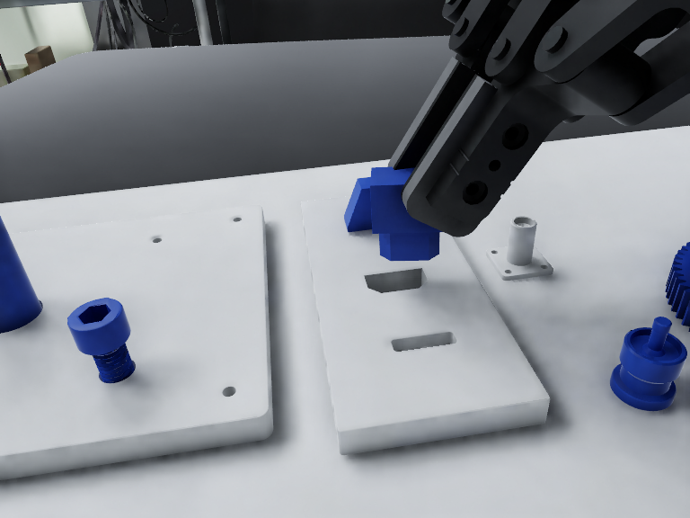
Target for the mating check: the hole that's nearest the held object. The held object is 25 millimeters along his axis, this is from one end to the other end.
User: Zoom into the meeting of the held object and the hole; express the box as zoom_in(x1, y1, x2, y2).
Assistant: zoom_in(300, 150, 460, 310)
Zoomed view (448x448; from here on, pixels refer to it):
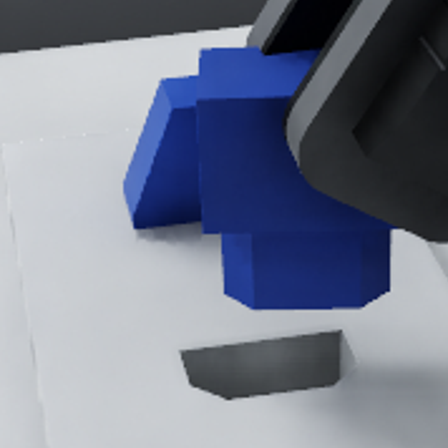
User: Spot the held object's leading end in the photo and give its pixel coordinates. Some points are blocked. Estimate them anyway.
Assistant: (306, 286)
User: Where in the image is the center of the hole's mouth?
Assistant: (270, 365)
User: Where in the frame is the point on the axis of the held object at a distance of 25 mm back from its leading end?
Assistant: (303, 72)
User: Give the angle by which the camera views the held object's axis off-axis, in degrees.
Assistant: 57.4°
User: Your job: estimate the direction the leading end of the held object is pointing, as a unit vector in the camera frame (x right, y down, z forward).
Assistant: [0.07, 0.84, 0.54]
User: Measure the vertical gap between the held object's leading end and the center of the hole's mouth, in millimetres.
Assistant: 9.7 mm
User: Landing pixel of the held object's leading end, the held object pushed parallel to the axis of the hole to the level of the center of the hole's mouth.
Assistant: (306, 359)
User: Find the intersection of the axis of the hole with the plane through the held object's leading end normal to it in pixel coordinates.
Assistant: (270, 291)
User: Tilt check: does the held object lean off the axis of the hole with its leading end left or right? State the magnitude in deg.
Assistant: Right, 0.8°
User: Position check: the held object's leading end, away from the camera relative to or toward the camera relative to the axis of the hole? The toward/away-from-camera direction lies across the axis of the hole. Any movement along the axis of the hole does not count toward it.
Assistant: Away
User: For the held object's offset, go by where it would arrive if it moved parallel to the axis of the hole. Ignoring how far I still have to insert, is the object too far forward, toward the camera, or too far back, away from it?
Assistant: It's too far back.
